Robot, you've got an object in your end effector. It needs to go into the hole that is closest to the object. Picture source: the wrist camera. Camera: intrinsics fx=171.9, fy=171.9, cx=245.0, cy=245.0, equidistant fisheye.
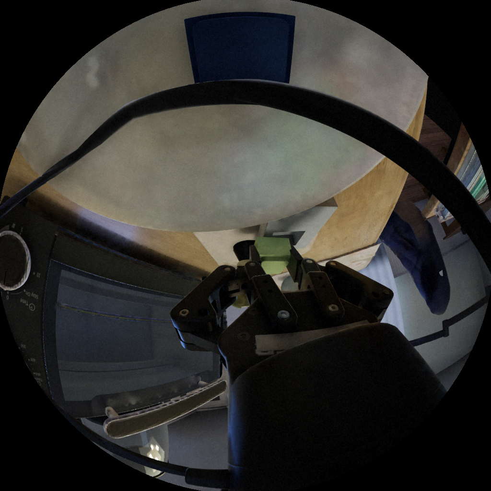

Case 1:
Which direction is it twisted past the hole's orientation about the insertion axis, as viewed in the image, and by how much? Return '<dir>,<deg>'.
clockwise,7
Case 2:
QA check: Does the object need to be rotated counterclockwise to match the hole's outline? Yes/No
Yes
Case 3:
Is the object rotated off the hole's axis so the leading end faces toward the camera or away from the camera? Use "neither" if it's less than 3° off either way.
Away
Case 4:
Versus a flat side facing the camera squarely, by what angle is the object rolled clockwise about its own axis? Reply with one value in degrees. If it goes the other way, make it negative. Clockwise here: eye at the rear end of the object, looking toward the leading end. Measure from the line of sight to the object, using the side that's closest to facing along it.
21
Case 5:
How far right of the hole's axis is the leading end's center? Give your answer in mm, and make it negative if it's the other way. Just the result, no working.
-18.5
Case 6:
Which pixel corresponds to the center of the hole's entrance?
[285, 239]
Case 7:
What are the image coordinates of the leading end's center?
[268, 246]
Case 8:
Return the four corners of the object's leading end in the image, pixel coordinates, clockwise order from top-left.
[256, 236], [288, 238], [278, 255], [250, 254]
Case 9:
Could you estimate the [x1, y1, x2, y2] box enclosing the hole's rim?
[267, 230, 305, 247]
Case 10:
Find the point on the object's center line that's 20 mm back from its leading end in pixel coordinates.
[271, 264]
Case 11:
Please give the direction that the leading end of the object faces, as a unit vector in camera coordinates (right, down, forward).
[-0.07, -0.82, 0.57]
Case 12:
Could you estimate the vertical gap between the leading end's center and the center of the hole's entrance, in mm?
6.1 mm
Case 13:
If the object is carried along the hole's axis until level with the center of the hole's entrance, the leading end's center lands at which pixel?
[267, 241]
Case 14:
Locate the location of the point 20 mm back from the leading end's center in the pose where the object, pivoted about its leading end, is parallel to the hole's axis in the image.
[271, 265]
